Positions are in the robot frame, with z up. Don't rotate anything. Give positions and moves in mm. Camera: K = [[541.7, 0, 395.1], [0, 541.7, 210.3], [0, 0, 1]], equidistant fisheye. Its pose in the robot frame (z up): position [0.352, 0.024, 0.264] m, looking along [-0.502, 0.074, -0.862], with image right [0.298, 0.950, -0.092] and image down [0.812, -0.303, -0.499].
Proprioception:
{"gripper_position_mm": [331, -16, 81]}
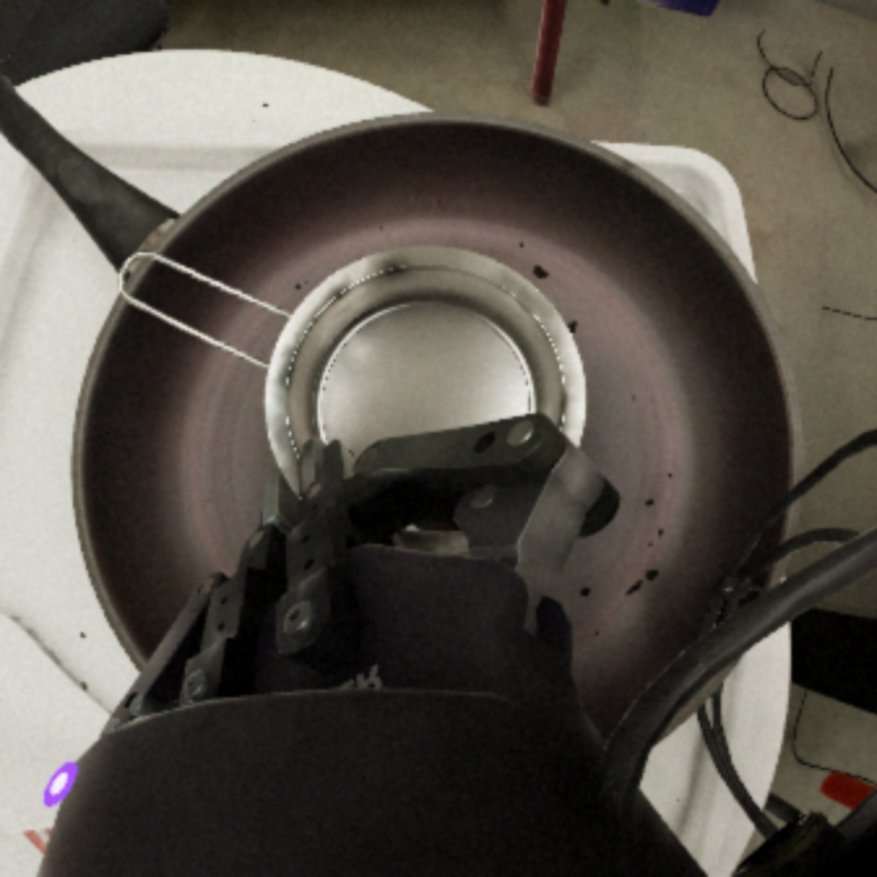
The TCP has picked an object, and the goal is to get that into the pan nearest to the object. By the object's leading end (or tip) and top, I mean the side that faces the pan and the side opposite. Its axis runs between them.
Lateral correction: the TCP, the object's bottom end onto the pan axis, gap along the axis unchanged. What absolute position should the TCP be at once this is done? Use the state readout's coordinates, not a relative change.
[345, -19, 81]
